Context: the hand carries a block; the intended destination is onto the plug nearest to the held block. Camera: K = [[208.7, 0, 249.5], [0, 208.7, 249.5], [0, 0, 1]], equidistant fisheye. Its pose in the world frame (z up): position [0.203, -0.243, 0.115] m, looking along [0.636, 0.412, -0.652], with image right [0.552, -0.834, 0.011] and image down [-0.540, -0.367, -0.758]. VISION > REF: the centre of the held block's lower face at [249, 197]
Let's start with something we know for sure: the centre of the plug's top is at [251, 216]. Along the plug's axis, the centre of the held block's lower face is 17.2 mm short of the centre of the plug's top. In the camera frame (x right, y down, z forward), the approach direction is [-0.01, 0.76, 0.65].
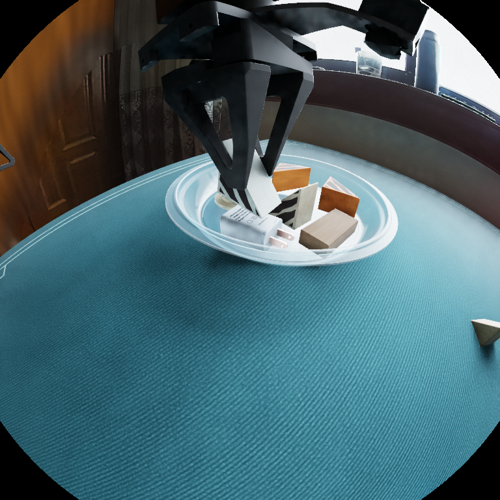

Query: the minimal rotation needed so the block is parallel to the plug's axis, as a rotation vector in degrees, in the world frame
[-13, 3, 0]
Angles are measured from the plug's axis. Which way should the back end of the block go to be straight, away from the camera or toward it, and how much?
Away from the camera, 10 degrees.
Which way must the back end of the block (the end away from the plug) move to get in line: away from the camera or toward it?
Away from the camera
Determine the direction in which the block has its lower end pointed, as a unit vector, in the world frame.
[0.06, 0.22, -0.97]
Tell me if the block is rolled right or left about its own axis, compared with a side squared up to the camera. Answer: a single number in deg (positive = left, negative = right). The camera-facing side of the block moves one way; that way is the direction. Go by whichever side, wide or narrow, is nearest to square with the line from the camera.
30
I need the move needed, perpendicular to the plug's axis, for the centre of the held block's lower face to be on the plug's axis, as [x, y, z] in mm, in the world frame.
[1.4, -1.0, 0.0]
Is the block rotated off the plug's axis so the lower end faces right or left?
Left
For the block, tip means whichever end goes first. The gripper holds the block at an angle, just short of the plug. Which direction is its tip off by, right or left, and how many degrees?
Left, 9 degrees
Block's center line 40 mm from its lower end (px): [259, 149]
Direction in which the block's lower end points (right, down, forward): [-0.16, 0.63, 0.76]
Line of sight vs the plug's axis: 59 deg
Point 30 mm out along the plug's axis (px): [251, 181]
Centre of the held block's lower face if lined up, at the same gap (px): [251, 197]
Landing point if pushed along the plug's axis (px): [249, 216]
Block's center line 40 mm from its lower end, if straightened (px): [249, 145]
